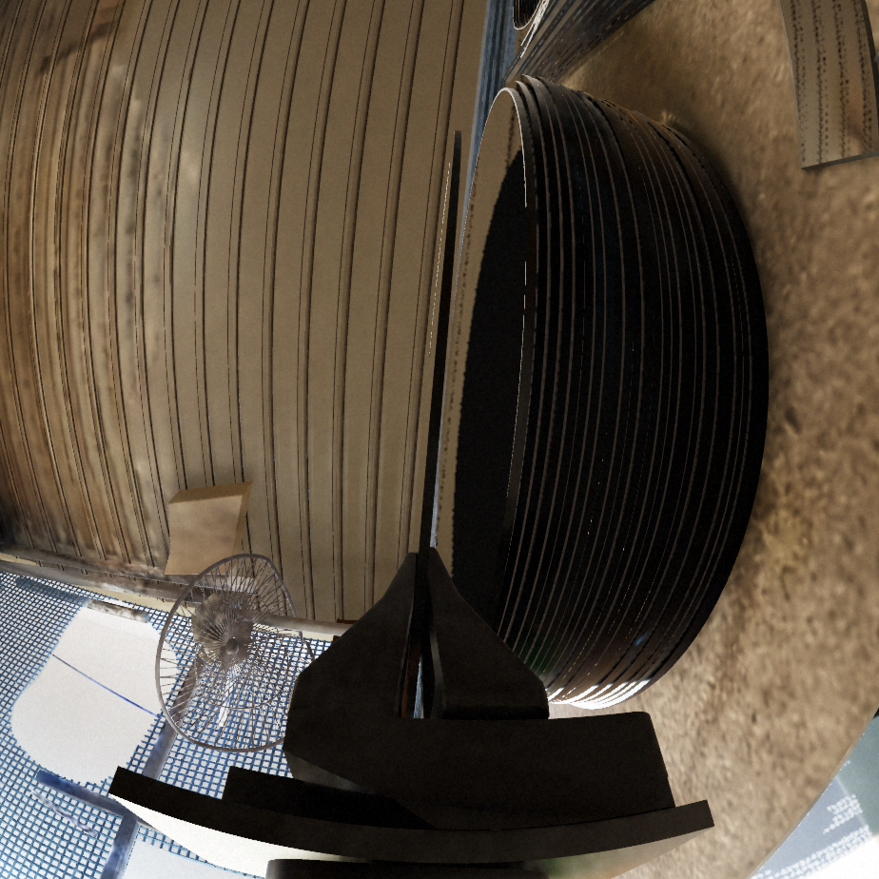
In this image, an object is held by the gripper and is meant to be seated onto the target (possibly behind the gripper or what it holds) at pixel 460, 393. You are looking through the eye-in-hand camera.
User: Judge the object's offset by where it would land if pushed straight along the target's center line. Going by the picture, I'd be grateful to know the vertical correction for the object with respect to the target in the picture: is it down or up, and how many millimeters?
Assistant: Up, 25.6 mm
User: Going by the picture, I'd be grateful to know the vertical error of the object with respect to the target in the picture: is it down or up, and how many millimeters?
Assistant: Down, 25.6 mm
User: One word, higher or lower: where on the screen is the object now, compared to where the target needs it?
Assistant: lower
